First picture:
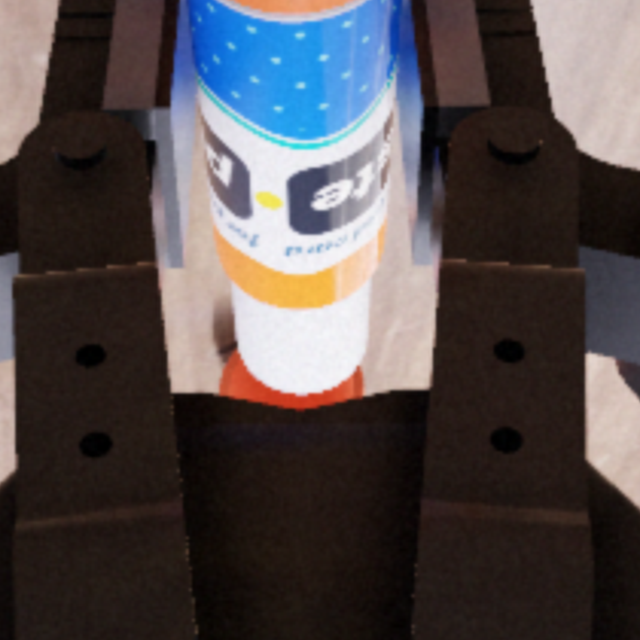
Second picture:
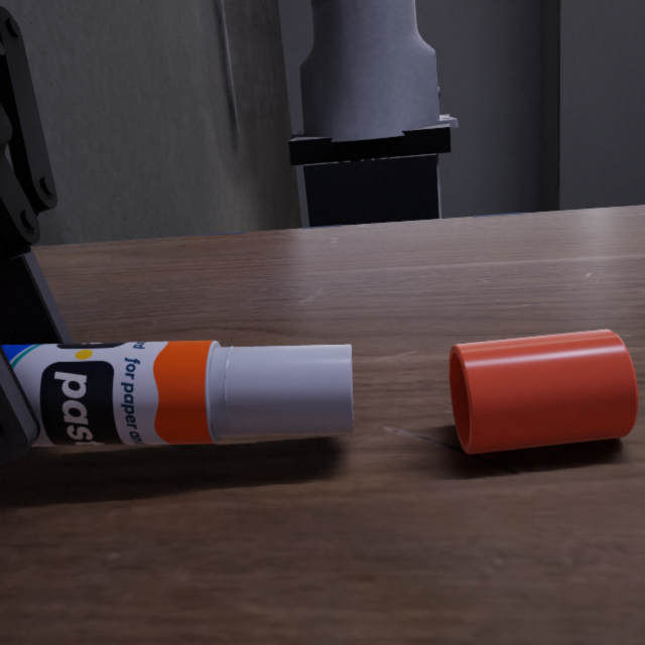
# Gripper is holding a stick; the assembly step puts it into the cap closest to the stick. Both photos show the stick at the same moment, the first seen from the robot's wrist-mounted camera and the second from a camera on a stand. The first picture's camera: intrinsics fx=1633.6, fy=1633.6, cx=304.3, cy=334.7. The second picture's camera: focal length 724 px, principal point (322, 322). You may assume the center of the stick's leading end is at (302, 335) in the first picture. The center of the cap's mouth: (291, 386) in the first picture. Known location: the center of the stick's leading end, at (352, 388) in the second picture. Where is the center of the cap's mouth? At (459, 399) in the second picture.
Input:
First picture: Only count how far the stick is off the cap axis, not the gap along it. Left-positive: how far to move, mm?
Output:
3.0 mm
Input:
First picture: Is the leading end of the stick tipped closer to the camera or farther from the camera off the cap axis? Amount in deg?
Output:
farther, 4°
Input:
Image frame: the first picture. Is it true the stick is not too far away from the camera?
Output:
Yes
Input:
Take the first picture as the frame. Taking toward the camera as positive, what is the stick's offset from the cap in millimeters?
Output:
4.2 mm
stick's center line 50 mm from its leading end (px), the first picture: (298, 165)
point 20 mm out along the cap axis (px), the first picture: (282, 327)
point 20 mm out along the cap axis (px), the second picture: (372, 408)
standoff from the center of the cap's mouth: 24.0 mm
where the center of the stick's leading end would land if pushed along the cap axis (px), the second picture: (455, 378)
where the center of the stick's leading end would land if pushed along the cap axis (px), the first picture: (311, 405)
